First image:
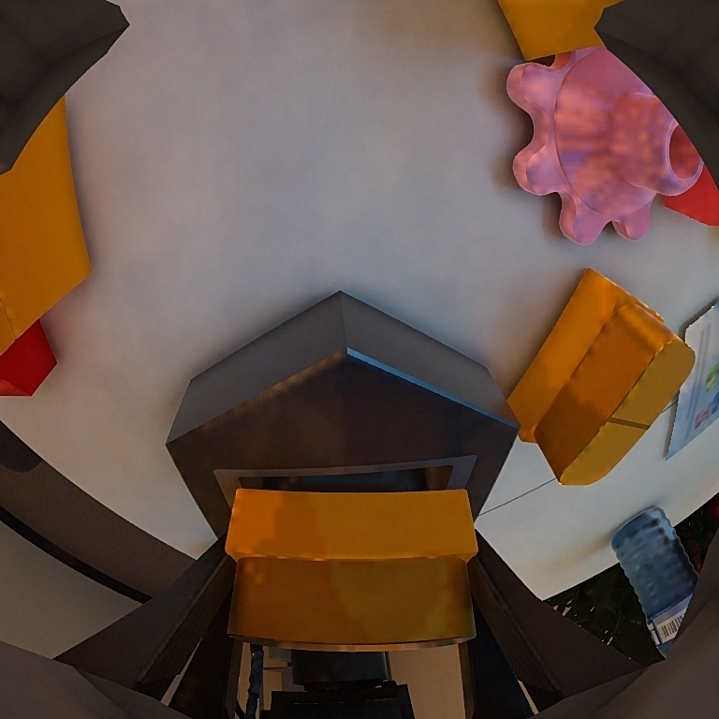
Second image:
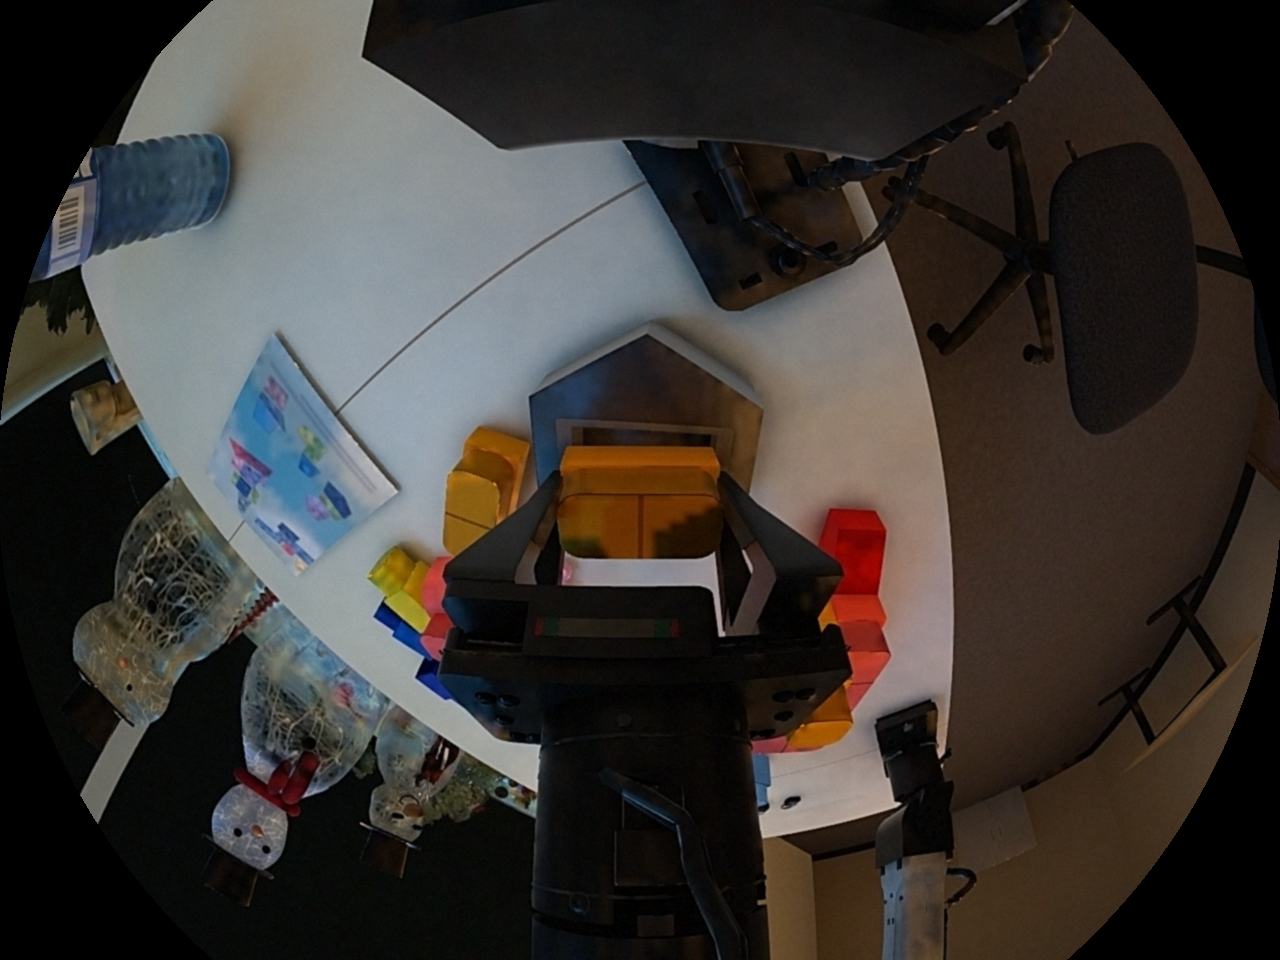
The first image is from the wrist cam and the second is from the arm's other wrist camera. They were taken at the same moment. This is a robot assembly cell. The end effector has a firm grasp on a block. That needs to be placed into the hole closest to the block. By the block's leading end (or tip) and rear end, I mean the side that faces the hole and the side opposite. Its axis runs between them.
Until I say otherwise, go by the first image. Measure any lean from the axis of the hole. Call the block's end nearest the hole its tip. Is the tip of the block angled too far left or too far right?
Too far right

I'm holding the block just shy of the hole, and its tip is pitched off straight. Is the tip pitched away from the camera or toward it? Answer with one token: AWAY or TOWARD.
TOWARD

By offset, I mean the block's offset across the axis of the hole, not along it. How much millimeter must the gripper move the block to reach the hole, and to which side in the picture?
0.8 mm to the left

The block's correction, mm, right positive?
-0.8 mm

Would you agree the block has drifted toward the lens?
Yes

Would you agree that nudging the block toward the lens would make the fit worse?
Yes
